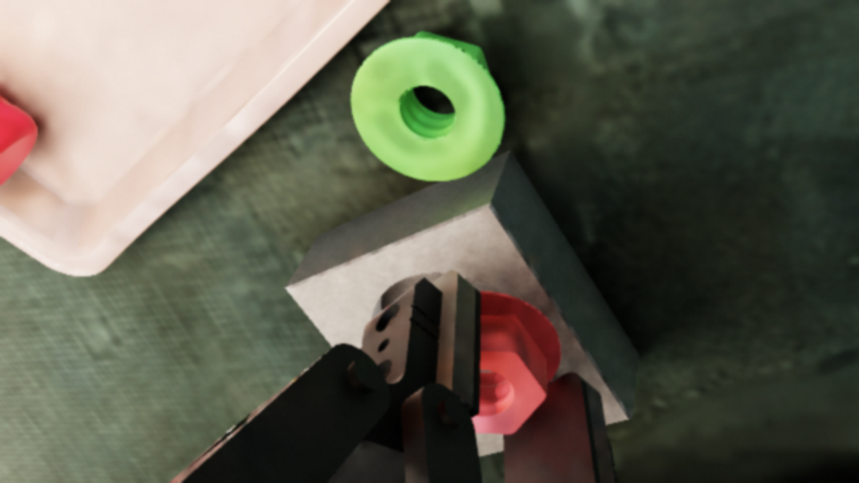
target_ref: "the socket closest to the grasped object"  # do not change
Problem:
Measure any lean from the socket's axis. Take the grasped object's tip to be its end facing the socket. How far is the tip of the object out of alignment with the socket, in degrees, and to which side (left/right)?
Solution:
10 degrees, left

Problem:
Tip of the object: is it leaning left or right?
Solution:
Left.

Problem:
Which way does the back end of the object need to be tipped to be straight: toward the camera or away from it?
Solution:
The back end needs to be tipped away from the camera.

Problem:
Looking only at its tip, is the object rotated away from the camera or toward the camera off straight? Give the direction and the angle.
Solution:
Away from the camera, 2°

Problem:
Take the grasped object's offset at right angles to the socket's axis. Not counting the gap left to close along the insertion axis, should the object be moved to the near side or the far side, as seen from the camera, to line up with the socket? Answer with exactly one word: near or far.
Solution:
far

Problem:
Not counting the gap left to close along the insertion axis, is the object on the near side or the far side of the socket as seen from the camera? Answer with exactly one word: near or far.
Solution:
near

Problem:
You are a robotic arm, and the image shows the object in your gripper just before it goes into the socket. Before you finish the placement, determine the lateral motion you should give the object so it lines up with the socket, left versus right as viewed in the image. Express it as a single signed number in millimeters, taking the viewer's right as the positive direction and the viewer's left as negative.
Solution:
-7.3 mm
